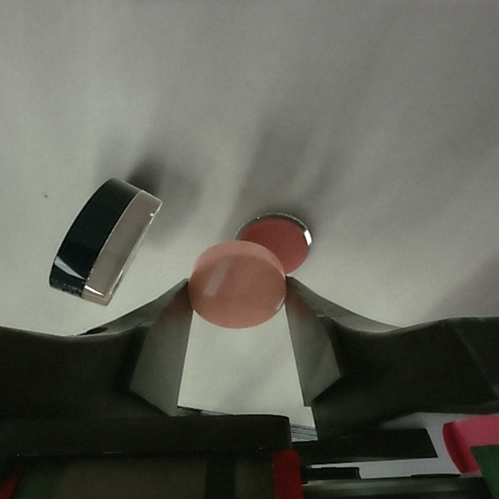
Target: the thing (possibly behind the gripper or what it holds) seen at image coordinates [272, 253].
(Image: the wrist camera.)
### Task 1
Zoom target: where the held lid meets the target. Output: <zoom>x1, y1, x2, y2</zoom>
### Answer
<zoom>140, 130, 410, 400</zoom>
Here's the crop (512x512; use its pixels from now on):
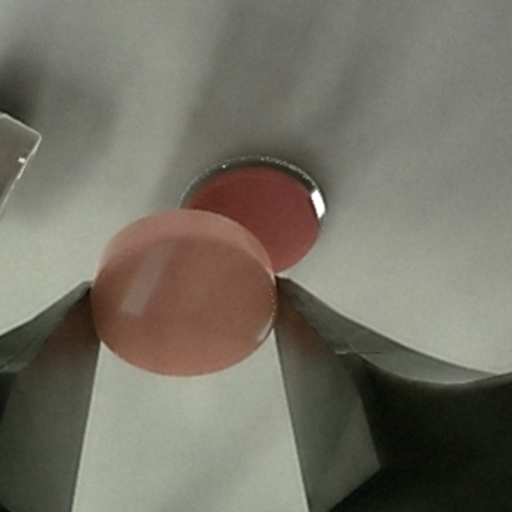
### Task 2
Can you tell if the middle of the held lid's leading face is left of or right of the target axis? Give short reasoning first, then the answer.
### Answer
Leading end at (184, 285), target at (251, 233)
Gap along the axis ≈ 26.1 mm
Pushed straight on, it lands at (188, 231)
Its miss has a component of 63.2 px left
Scale that way ≈ 2.79 px/mm
Offset = 63.2 / 2.79 = 22.7 mm
Answer: Left
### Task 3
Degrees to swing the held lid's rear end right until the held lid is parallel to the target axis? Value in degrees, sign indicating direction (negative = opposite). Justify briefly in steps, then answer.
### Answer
Leading end at (184, 285)
10 mm back along its center line: (184, 306)
If it were straight, that would be at (183, 310)
The difference has a component of 1.5 px right
At about 3.34 px/mm, that's 1.5 / 3.34 = 0.4 mm
Its rear end leans asin(0.4 / 10) = 2° that way, so its leading end points left
Answer: -2
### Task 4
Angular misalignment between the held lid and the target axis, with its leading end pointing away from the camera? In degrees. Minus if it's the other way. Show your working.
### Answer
If it were straight, the held lid would be seen about 48° from end-on
It's seen about 39° from end-on
Its rear end leans 48 - 39 = 9° towards the camera, so its leading end points away from the camera
Answer: 9
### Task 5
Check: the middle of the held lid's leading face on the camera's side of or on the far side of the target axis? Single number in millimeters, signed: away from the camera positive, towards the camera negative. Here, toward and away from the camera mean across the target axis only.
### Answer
-1.5
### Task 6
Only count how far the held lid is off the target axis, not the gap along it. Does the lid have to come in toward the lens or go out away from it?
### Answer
out
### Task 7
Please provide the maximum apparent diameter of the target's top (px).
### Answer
135
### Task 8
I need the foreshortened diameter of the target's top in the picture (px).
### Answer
101
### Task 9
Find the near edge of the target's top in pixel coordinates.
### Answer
(253, 176)
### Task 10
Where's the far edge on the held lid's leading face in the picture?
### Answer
(189, 347)
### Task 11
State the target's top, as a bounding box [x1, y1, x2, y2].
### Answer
[183, 177, 318, 279]
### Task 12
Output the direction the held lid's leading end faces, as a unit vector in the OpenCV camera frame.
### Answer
[-0.03, -0.53, 0.85]
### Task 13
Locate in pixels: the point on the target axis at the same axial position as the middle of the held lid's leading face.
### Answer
(256, 287)
